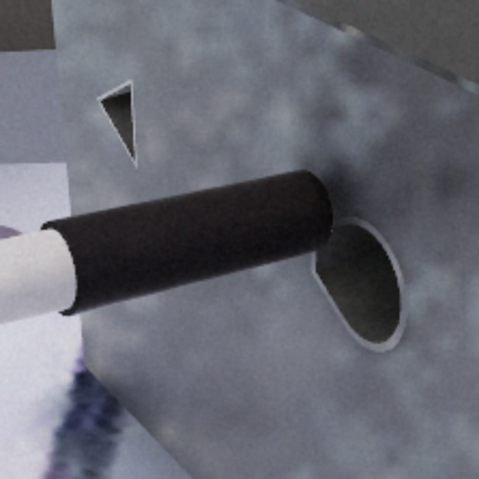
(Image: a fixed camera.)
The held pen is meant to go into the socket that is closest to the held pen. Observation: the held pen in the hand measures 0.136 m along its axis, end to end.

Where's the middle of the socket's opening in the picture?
(356, 279)

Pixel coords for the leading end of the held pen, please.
(307, 206)

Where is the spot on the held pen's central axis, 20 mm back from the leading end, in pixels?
(162, 240)

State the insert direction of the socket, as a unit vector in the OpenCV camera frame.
[0.92, -0.31, 0.24]

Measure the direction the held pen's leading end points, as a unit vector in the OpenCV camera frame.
[0.92, -0.24, 0.31]

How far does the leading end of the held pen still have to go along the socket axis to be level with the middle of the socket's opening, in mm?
2 mm

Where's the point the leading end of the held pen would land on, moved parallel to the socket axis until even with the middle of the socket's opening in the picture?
(321, 202)

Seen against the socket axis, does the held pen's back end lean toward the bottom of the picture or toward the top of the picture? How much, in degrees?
4° up

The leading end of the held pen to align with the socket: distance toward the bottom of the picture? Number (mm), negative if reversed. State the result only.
10

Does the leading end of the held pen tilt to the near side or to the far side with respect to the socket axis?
far side

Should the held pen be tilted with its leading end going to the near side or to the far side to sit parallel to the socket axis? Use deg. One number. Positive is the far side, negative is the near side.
-4

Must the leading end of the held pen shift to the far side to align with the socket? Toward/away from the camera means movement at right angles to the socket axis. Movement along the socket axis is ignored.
no

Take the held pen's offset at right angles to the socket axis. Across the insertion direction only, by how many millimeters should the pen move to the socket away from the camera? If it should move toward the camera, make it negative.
-2 mm
